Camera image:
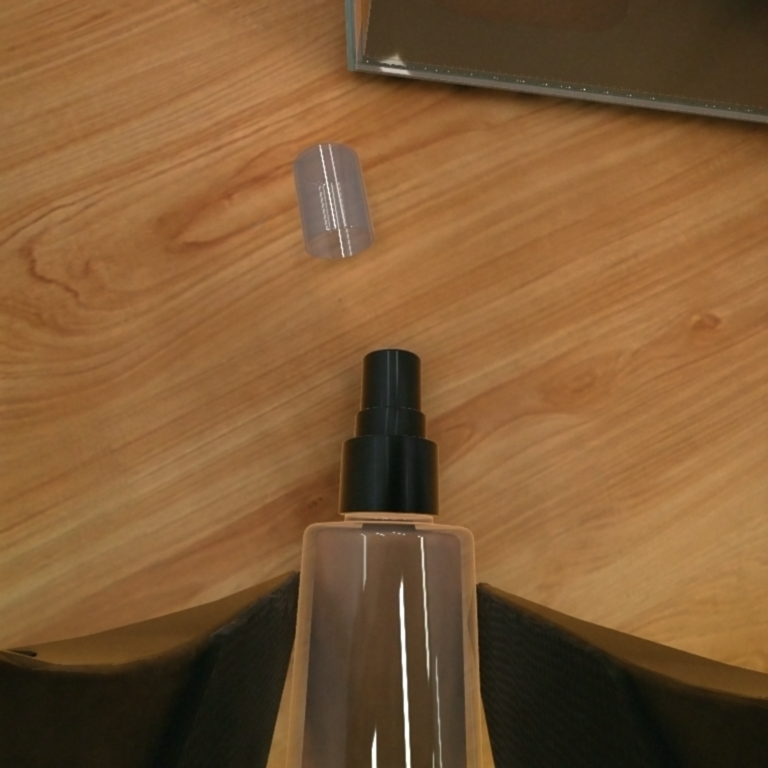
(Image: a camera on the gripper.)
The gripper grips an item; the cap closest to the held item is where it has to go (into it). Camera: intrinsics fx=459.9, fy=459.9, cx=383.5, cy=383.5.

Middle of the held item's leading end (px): (392, 359)
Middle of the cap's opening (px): (339, 244)
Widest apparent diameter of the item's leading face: 59 px
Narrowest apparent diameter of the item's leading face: 22 px
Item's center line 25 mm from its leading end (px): (390, 459)
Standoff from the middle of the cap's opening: 35 mm
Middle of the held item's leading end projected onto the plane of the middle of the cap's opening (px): (368, 227)
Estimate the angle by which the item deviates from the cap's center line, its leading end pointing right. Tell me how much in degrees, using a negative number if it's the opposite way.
11
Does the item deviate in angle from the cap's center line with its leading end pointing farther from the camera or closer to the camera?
Farther
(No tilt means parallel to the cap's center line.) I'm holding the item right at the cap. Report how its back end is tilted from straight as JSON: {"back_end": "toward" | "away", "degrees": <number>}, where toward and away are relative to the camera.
{"back_end": "toward", "degrees": 13}
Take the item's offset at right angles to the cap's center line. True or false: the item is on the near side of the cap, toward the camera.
True
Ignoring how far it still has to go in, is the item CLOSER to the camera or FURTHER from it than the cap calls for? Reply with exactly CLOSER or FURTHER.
CLOSER
